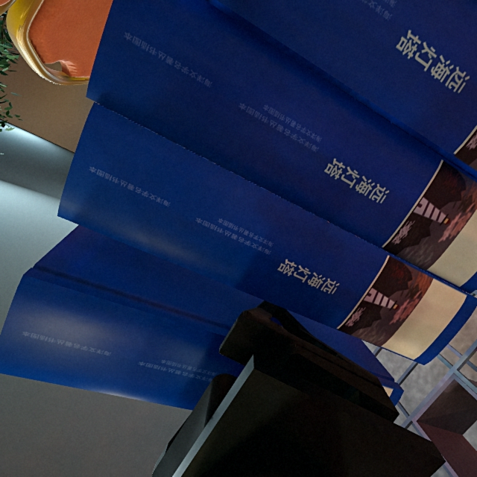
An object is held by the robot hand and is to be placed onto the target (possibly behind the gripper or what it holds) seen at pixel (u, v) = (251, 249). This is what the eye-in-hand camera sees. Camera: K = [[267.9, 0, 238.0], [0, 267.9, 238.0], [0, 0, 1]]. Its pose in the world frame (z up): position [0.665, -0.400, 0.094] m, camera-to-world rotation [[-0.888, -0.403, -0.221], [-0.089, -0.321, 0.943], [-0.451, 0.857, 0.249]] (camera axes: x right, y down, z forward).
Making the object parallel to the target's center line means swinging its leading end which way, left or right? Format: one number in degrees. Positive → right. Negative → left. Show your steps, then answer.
Leading end at (236, 273)
30 mm back along its center line: (218, 304)
If it were straight, that would be at (219, 304)
The difference has a component of 1.0 px left
At about 1.28 px/mm, that's 1.0 / 1.28 = 0.8 mm
Its tail end leans asin(0.8 / 30) = 2° that way, so its leading end points right
So: -2
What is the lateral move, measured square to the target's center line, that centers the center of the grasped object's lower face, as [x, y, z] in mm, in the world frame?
[-5.0, 10.8, 0.0]
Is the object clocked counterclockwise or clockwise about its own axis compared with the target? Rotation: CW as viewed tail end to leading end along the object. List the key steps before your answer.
Across its leading end, its midline runs from (90, 214) to (340, 314)
Matched to the target, that would run from (96, 210) to (346, 322)
So it's rolled about 6° clockwise
So: clockwise
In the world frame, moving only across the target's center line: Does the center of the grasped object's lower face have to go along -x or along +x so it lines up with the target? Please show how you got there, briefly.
Move right ≈ 1.7 mm, along [-0.96, -0.29, 0.00]
Move to the far side ≈ 11.7 mm, along [-0.29, 0.96, 0.00]
x: 1.7 × -0.96 + 11.7 × -0.29 = -5.0 mm
So: -x
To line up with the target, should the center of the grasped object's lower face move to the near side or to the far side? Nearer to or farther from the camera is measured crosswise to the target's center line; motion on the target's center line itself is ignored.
far side
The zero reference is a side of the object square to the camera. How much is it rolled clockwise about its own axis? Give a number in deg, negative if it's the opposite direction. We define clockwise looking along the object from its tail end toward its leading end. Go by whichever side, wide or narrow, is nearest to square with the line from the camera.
23
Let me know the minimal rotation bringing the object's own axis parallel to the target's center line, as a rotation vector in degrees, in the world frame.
[0, -1, 0]
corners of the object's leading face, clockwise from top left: (22, 275), (118, 189), (304, 272), (404, 391)
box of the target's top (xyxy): [55, 177, 425, 366]
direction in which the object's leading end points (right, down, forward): [0.47, -0.84, -0.25]
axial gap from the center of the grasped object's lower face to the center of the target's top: 18.4 mm
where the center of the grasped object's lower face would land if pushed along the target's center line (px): (247, 252)
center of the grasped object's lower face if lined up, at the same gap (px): (241, 269)
